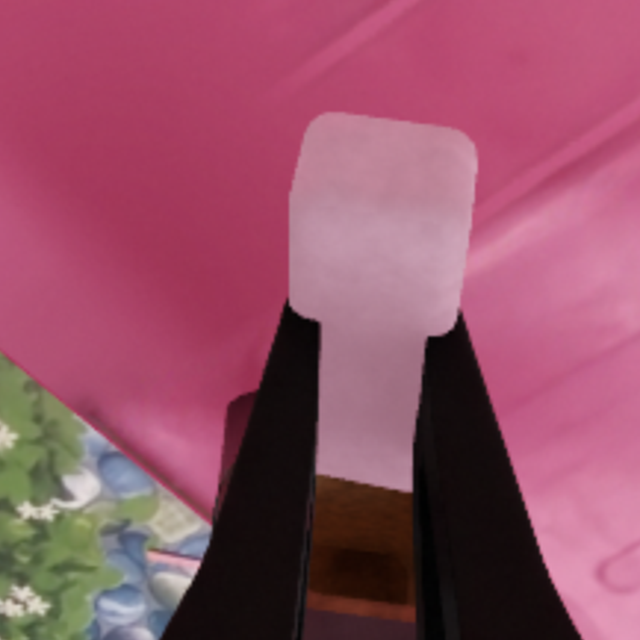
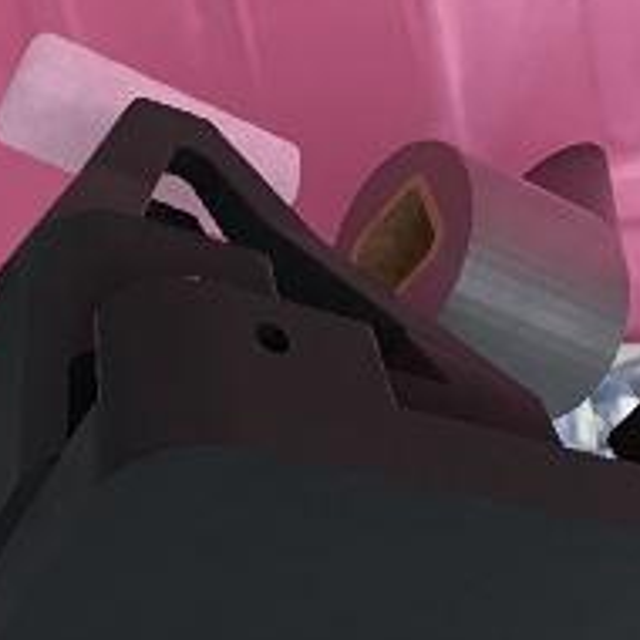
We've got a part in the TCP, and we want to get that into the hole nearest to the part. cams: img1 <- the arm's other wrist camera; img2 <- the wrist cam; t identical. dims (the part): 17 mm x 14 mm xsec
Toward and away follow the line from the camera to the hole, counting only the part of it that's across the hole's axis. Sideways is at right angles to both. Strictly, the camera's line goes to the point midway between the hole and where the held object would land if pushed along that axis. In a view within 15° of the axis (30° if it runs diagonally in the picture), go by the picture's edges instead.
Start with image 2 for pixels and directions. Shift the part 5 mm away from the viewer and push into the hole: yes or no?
No. That move goes the wrong way. Swing the part's tail end 9° toward the viewer, pivoting on its leading end. Roll it 7° anticlockwise, as seen from its tail end. Move the part 5 mm toward the viewer. Then slide it straight in.

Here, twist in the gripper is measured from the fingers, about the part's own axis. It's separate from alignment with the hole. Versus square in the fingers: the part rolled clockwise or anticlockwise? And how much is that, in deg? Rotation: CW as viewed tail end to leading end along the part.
7° clockwise
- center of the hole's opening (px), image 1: (369, 537)
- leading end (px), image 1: (364, 438)
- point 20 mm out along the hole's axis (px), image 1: (389, 482)
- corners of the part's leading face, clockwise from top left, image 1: (307, 380), (436, 404), (425, 501), (288, 474)
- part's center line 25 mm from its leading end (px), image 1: (373, 316)
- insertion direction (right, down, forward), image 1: [0.00, 0.63, 0.77]
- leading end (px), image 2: (281, 200)
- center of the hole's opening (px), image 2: (394, 247)
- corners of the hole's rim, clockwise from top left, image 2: (415, 181), (438, 242), (372, 315), (354, 250)
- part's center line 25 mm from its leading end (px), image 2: (151, 142)
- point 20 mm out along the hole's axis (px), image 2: (301, 207)
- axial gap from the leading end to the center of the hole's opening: 21 mm
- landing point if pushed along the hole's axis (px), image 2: (378, 242)
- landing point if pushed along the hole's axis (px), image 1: (345, 500)

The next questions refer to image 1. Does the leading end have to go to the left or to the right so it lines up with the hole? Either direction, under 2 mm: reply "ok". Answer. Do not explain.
right

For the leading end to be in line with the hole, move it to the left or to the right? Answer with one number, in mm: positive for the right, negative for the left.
+4

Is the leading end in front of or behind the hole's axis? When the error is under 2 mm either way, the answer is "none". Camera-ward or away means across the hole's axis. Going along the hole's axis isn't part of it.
behind

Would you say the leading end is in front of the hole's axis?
no

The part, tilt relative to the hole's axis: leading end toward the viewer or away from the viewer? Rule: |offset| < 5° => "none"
toward

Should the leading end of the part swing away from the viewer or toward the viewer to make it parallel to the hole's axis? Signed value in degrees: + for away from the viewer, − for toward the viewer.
+6
